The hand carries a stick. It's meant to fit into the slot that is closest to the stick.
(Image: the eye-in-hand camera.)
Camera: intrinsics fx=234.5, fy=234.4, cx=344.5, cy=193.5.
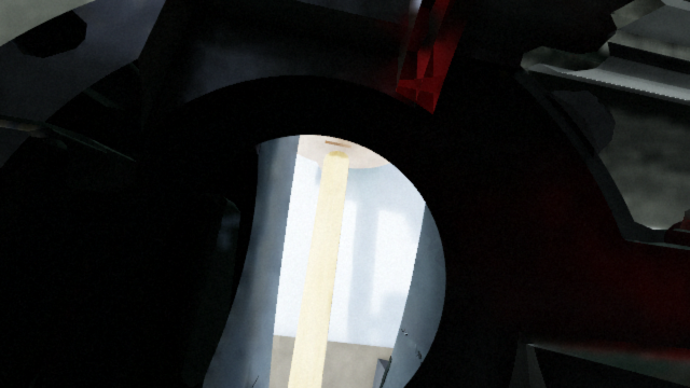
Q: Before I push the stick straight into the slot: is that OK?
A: No. Roll the stick 15 degrees clockwise, as seen from its rear end. Then push it straight in.
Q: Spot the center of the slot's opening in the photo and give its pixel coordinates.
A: [338, 144]
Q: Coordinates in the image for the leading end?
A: [338, 151]
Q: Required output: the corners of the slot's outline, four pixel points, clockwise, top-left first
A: [325, 140], [352, 145], [351, 148], [324, 143]
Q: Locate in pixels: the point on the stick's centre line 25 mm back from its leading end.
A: [330, 208]
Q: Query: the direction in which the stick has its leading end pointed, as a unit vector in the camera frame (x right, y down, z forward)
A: [0.12, -0.95, 0.27]
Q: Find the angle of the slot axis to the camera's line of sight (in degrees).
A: 64
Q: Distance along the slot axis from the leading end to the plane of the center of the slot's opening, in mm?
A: 3 mm
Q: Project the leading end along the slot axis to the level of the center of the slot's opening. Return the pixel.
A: [339, 144]
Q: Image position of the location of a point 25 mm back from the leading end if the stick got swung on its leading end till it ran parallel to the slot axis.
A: [328, 208]
